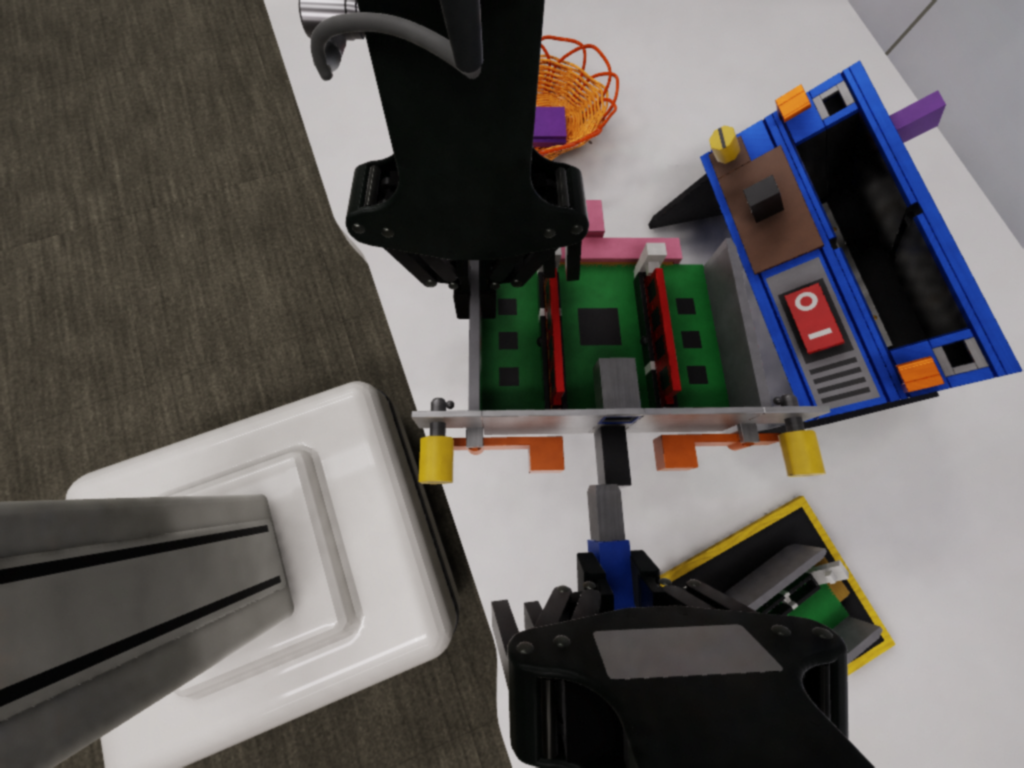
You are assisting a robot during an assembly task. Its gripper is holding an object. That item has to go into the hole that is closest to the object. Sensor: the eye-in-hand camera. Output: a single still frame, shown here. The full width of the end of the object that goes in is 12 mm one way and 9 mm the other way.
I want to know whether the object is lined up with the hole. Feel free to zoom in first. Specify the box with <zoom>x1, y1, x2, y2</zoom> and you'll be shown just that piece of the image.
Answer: <zoom>510, 360, 730, 580</zoom>
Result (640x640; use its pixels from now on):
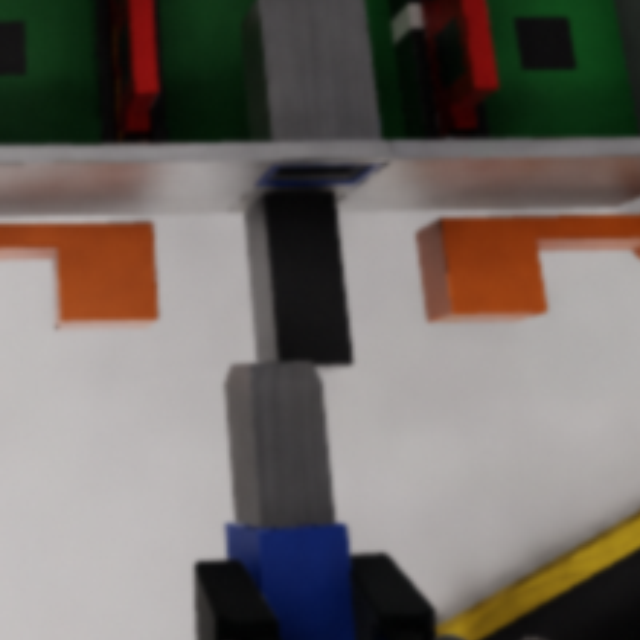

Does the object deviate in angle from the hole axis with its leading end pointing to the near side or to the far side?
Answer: Near side

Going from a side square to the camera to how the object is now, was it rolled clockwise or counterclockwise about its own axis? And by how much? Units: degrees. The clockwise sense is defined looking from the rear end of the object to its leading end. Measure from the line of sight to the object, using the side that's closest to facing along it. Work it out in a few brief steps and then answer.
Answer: Across its leading end, its midline runs from [236, 363] to [304, 360]
Square to the camera, that would run from [233, 363] to [308, 360]
So it's rolled about 25° clockwise
So: 25° clockwise

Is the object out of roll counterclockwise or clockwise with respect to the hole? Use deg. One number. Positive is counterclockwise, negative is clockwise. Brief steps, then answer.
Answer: Across its leading end, its midline runs from [236, 363] to [304, 360]
Matched to the hole, that would run from [234, 363] to [306, 360]
So it's rolled about 11° clockwise
So: -11

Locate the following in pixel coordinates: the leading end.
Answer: [270, 362]

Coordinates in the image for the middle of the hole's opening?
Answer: [318, 175]

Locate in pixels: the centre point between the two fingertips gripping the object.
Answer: [292, 615]

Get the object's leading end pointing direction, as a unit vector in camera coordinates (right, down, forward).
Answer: [-0.04, -0.97, 0.24]

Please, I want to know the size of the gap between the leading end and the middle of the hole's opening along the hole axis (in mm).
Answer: 28.2

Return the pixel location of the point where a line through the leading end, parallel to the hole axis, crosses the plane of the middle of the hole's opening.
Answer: [255, 179]

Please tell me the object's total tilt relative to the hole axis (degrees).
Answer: 5
